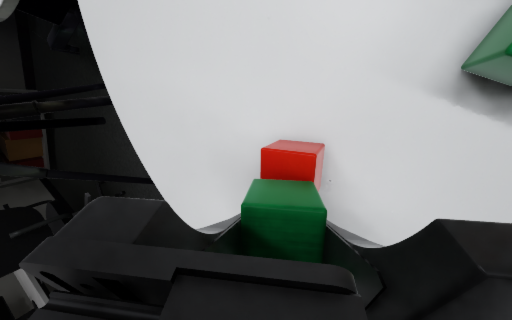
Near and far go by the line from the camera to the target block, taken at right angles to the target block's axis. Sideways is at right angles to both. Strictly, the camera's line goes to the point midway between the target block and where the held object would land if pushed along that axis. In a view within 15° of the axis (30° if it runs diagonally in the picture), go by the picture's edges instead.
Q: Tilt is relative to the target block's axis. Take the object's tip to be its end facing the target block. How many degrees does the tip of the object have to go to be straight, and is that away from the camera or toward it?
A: 15°, toward the camera

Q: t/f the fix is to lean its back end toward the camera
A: false

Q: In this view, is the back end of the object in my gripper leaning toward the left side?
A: No

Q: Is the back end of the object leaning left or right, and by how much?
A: Right, 14°

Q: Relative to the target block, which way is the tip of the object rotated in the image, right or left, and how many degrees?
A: Left, 14 degrees

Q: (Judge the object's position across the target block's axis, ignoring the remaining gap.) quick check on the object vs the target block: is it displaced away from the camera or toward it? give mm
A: away from the camera, 16 mm

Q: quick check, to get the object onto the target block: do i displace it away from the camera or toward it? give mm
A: toward the camera, 16 mm

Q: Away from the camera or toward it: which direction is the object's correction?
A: Toward the camera.

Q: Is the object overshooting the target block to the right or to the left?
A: right
